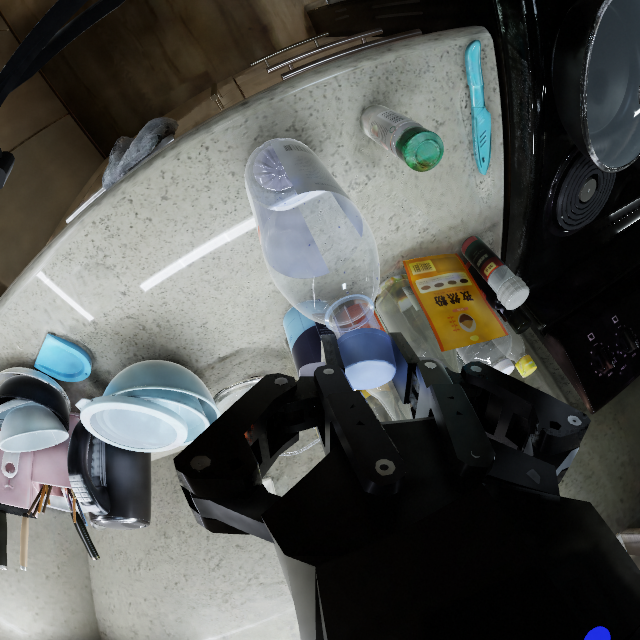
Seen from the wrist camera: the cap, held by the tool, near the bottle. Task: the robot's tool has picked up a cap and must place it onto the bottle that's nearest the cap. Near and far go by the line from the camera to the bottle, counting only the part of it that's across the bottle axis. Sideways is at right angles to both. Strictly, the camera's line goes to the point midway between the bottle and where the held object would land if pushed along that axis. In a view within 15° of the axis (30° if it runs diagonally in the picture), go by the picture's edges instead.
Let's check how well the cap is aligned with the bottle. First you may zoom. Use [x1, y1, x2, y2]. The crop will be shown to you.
[280, 290, 410, 420]
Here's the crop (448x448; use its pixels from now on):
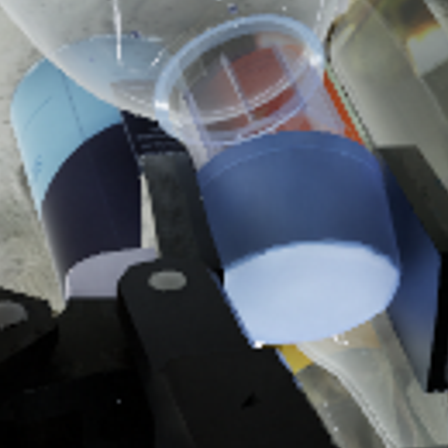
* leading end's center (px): (284, 191)
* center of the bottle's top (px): (276, 161)
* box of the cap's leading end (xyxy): [185, 129, 381, 246]
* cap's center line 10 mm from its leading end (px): (293, 247)
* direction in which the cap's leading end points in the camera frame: [-0.05, -0.76, 0.65]
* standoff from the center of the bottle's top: 9.7 mm
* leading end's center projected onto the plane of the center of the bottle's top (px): (262, 144)
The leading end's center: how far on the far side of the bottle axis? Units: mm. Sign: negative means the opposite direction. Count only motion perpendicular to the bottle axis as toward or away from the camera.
-5.9
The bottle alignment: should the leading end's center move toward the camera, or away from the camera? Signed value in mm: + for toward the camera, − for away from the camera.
-5.9
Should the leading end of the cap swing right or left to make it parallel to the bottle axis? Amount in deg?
12 degrees left
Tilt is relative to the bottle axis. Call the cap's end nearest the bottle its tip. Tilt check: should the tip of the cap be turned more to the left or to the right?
left
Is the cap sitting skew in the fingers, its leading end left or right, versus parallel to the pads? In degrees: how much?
1 degree right
